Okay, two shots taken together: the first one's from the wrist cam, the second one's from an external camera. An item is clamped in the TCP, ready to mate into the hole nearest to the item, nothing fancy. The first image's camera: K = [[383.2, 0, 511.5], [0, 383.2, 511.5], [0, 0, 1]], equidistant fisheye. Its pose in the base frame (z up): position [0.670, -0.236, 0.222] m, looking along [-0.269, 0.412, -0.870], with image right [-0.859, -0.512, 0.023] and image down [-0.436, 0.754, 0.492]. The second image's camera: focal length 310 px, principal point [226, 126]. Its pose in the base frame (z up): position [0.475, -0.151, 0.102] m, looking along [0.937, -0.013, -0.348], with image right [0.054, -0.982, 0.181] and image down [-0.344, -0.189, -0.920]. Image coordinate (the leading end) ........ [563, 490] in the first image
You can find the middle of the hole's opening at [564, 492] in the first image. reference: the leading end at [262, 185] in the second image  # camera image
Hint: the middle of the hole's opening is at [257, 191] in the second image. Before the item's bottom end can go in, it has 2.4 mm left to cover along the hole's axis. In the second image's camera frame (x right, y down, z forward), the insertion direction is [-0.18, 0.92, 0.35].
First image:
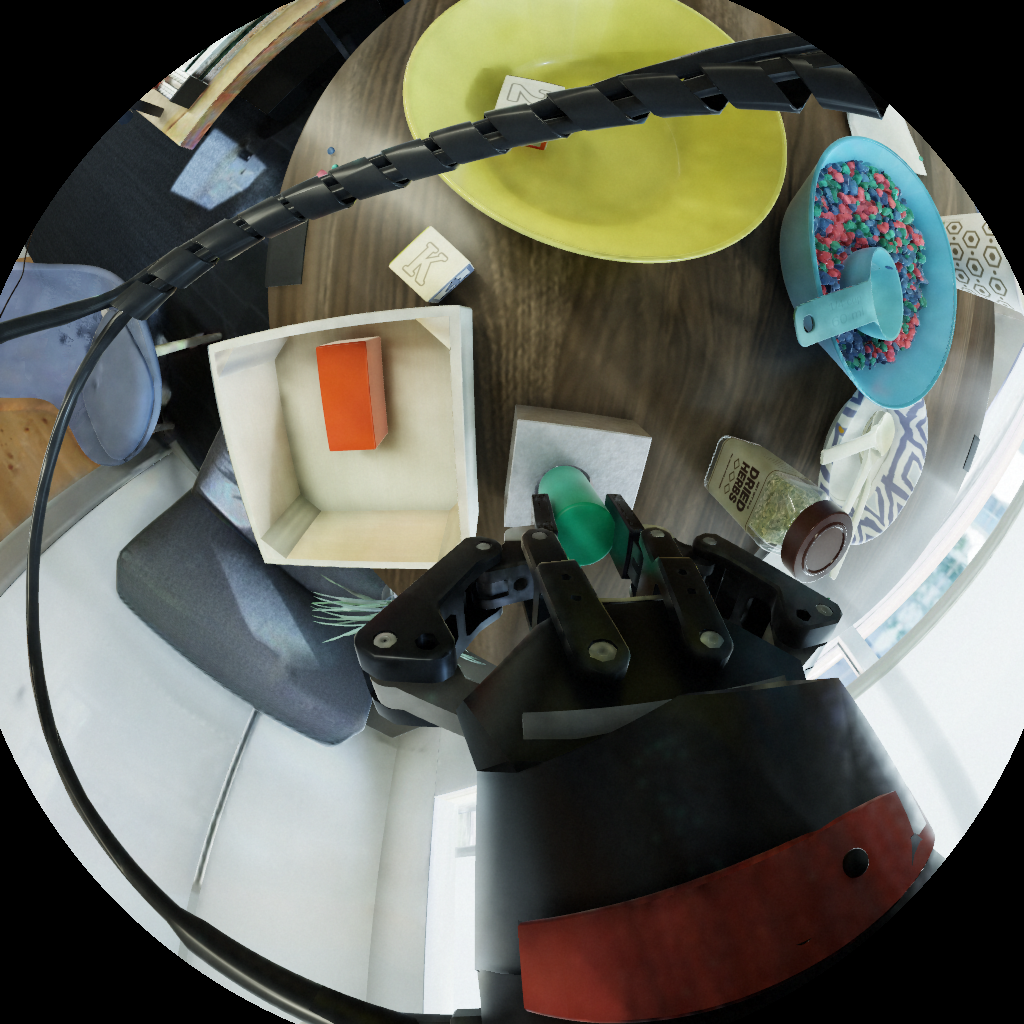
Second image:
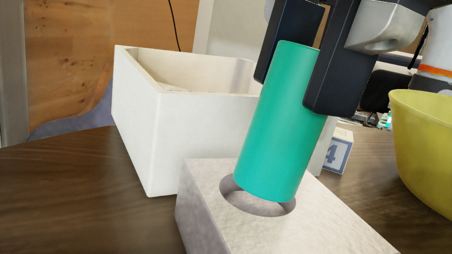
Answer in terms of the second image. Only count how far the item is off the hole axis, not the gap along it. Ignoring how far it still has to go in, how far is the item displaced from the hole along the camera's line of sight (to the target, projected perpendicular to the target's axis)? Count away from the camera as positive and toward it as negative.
+2.4 mm
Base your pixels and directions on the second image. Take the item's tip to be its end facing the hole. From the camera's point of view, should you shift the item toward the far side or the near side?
The near side
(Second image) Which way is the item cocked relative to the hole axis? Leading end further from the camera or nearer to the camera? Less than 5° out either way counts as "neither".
Nearer
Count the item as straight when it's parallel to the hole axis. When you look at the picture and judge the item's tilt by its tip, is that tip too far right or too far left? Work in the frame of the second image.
The tip is too far left.
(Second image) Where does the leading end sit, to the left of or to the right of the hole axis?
Right
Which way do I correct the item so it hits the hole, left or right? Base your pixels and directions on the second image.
left
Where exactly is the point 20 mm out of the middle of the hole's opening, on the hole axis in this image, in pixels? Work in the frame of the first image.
[569, 510]
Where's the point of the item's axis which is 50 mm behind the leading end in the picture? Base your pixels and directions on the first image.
[577, 525]
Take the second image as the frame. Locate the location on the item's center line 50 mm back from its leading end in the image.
[303, 75]
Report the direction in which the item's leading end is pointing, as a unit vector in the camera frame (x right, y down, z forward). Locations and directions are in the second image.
[-0.29, 0.92, 0.25]
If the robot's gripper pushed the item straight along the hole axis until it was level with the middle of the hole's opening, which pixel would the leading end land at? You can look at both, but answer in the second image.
[261, 190]
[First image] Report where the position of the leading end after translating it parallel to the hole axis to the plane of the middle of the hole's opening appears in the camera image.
[563, 488]
